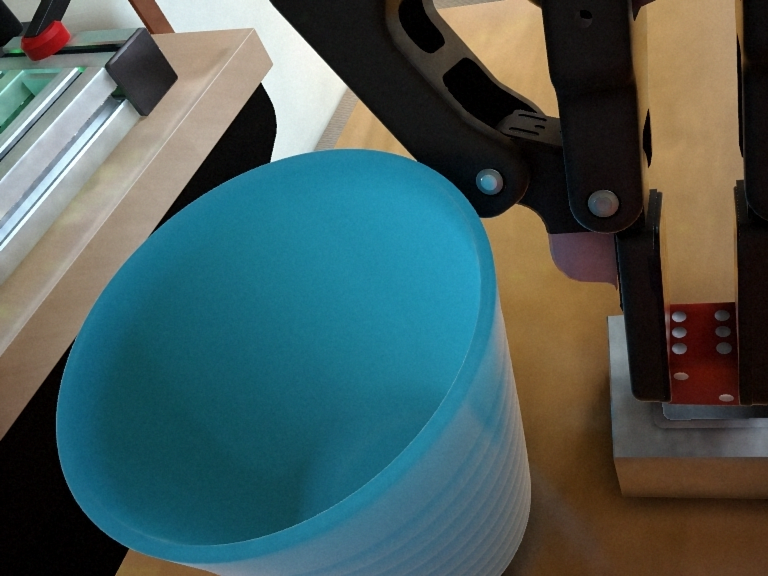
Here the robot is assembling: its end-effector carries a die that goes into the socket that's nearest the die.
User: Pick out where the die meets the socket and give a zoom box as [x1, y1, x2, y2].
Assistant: [548, 250, 768, 470]
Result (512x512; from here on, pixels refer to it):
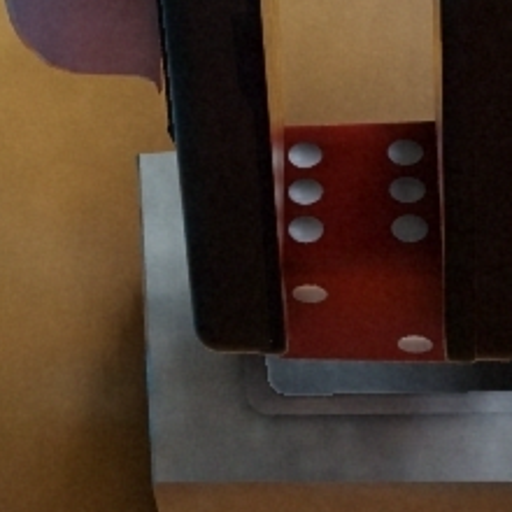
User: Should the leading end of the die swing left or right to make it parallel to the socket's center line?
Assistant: left
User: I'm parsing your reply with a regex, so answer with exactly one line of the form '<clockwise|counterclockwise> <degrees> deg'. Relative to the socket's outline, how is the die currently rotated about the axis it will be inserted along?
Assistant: clockwise 5 deg
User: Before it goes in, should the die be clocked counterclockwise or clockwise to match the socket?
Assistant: counterclockwise
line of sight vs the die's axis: 33 degrees
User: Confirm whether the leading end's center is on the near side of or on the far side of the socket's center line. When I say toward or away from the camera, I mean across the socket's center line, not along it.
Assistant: near side
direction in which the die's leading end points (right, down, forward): [0.36, 0.63, 0.69]
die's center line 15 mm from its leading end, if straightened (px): (363, 201)
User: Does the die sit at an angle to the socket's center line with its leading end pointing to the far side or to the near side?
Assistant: near side
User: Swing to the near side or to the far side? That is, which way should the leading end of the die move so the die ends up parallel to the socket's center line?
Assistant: far side
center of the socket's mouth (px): (383, 286)
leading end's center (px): (363, 291)
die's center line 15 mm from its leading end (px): (356, 193)
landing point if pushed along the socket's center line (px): (363, 310)
